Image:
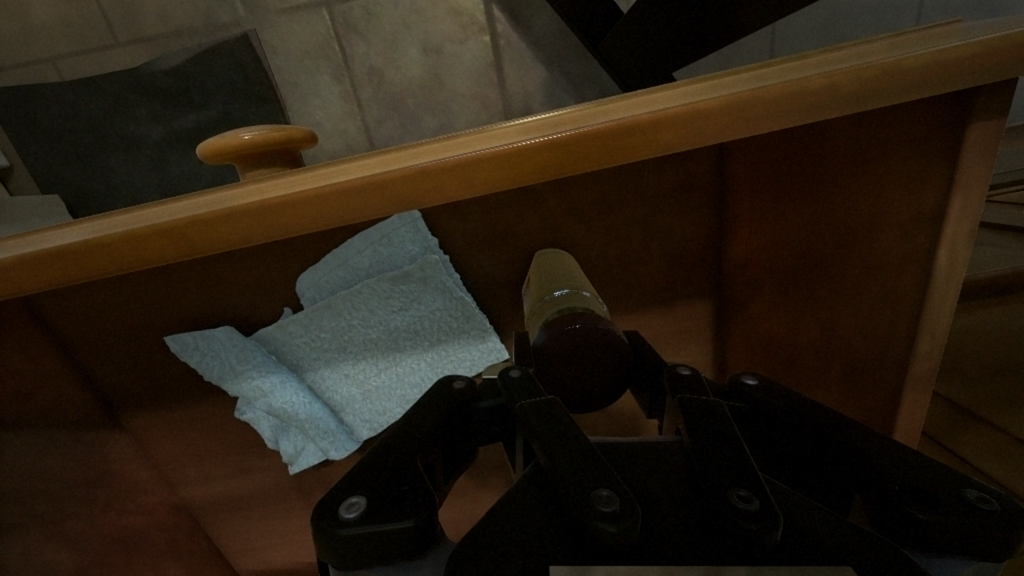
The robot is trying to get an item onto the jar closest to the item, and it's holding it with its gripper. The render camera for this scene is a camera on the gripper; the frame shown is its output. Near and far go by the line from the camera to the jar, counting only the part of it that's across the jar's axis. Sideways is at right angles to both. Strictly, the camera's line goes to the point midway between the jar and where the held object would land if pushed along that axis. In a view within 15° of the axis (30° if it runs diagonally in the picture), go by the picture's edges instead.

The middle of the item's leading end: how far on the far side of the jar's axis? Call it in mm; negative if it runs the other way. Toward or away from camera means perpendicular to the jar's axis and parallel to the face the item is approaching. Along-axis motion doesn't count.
+4
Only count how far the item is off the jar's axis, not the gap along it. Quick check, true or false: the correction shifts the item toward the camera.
True
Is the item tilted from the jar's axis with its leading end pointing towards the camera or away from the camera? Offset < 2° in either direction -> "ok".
ok
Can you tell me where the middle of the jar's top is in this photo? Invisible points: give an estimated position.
(573, 340)
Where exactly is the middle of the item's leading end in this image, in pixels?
(577, 356)
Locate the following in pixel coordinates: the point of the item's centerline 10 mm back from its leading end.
(581, 369)
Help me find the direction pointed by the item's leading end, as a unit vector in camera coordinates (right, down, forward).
[-0.01, -0.37, 0.93]
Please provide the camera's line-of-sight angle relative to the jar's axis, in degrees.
31°
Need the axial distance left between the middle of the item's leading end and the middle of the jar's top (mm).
7 mm
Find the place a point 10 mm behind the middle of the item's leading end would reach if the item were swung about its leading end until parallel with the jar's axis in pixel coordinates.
(581, 369)
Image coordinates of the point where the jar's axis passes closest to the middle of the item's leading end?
(575, 348)
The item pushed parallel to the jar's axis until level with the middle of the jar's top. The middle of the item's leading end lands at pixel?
(574, 348)
